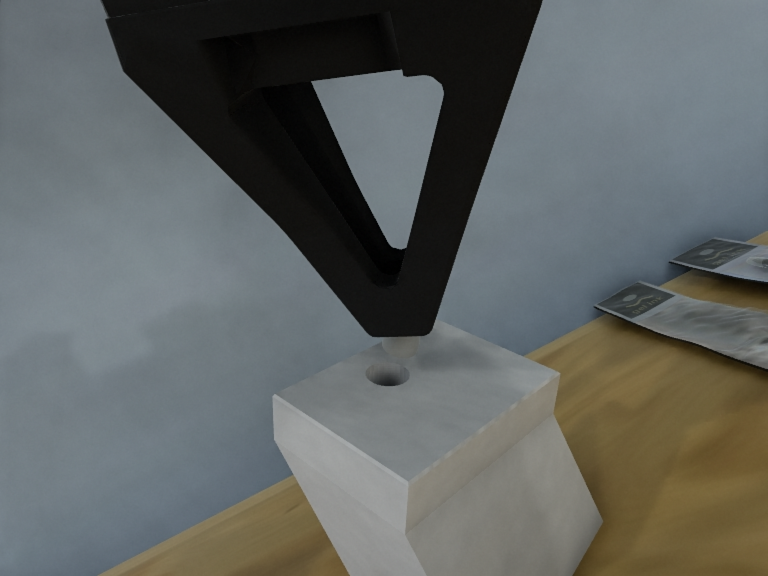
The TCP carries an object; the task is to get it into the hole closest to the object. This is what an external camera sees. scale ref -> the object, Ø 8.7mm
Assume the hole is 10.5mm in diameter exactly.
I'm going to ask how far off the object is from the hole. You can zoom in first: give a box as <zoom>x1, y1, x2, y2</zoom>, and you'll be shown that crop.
<zoom>340, 310, 460, 430</zoom>
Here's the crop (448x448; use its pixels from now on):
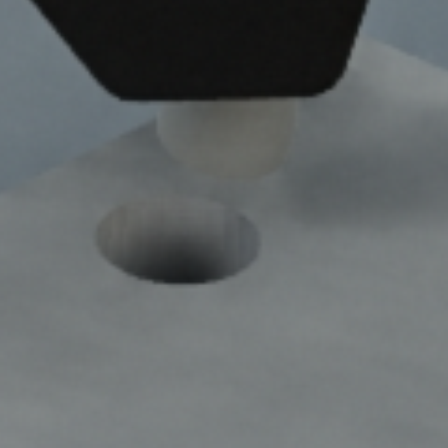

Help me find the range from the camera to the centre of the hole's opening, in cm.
15.1 cm

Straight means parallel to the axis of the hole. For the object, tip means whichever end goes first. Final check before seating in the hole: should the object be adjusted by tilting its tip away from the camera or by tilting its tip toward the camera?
It should be adjusted by tilting its tip 10.7° toward the camera.

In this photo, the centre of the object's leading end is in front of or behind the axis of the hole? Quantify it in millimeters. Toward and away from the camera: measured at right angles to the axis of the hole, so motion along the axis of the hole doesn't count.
behind, 4 mm

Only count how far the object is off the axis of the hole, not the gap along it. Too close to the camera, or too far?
Too far.

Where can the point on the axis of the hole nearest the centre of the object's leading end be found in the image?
(181, 164)

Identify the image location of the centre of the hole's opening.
(178, 238)

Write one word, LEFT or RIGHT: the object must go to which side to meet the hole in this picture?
LEFT

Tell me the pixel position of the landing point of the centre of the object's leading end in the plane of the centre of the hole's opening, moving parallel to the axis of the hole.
(219, 206)

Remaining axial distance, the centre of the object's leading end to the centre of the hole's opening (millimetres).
5 mm

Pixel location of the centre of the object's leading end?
(223, 133)
